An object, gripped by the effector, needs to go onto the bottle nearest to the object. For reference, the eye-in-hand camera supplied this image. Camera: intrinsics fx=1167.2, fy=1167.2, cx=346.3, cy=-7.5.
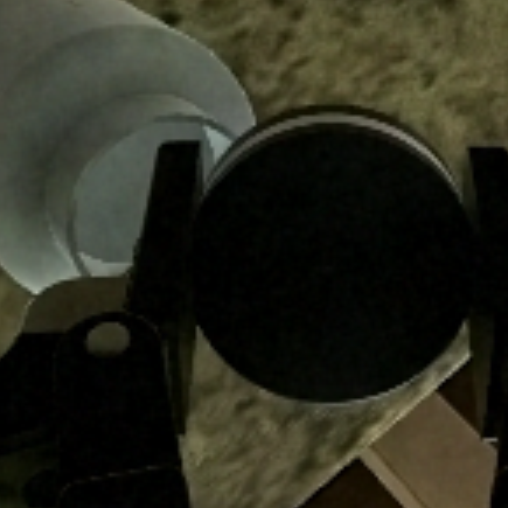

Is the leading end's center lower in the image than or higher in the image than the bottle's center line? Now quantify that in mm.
higher, 0.6 mm
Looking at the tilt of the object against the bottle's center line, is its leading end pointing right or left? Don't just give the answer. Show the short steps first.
Leading end at [330, 233]
10 mm back along its center line: [331, 261]
If it were straight, that would be at [363, 257]
The difference has a component of 29.1 px left
At about 6.52 px/mm, that's 29.1 / 6.52 = 4.5 mm
Its tail end leans asin(4.5 / 10) = 27° that way, so its leading end points right
Answer: right
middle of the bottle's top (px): [168, 213]
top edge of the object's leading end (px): [330, 102]
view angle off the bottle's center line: 28 degrees
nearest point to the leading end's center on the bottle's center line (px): [216, 260]
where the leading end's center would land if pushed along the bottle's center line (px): [273, 190]
